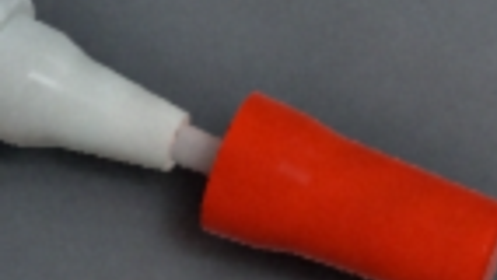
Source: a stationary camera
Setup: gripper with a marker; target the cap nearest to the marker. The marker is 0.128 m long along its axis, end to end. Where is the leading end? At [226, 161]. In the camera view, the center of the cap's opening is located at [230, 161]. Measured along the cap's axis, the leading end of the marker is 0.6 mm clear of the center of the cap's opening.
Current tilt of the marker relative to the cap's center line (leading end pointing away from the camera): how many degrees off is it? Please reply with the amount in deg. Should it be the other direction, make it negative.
0
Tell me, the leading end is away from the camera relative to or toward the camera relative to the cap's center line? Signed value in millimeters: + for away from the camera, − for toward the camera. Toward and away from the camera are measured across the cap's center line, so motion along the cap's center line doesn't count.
1.9
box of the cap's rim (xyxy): [204, 100, 255, 222]
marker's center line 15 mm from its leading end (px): [81, 105]
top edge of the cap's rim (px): [253, 99]
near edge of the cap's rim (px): [218, 156]
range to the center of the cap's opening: 29.1 cm
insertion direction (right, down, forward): [0.93, 0.35, 0.06]
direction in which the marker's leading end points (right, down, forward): [0.93, 0.36, 0.06]
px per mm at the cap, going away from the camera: 2.0
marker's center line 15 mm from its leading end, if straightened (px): [81, 106]
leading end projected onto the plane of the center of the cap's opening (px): [233, 163]
